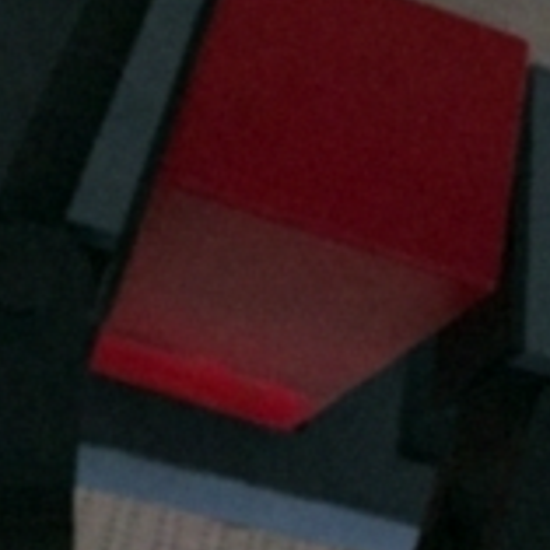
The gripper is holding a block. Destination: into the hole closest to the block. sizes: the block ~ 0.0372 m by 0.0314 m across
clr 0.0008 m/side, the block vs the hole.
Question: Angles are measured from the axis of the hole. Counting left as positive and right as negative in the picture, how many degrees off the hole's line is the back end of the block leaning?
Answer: 5.8°
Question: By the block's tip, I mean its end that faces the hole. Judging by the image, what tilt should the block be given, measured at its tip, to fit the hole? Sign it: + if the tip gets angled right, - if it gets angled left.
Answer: -5.8°
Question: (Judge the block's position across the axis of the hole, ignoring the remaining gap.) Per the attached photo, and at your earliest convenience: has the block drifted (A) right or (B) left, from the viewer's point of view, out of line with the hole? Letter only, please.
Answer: B
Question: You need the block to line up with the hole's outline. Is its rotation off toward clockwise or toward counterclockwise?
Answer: It's off toward clockwise.
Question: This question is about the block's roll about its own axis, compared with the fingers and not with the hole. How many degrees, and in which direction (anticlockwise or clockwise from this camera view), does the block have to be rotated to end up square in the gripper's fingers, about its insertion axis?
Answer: 1.8°, anticlockwise
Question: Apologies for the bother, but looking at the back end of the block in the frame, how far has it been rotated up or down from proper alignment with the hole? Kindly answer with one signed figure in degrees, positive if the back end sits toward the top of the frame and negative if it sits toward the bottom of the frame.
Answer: -2.6°
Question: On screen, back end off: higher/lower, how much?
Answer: Lower, 2.6°
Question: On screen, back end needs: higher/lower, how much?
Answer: Higher, 2.6°
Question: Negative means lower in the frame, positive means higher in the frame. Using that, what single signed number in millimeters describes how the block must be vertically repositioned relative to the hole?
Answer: +1.0 mm
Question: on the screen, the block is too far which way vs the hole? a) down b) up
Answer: a
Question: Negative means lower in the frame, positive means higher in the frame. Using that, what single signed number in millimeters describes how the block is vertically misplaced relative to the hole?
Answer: -1.0 mm
